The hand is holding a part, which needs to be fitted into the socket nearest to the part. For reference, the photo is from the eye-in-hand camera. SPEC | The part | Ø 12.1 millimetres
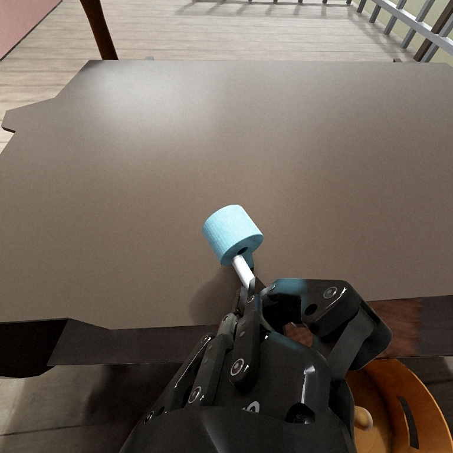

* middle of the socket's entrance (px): [242, 250]
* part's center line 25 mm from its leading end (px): [248, 280]
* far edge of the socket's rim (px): [243, 252]
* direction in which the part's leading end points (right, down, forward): [-0.40, -0.68, 0.62]
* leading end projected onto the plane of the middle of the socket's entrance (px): [233, 253]

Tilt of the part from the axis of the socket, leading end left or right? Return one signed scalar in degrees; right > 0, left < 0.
3

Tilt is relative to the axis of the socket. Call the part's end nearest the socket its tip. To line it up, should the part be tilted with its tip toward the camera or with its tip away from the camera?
Tilt it 11° with its tip toward the camera.

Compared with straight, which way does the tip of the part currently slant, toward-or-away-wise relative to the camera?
Away from the camera

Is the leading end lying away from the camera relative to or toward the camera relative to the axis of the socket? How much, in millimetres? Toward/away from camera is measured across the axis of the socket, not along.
Can't tell exactly from this view: probably between 11.0 mm toward and 3.0 mm away. A closer look or another angle would help.
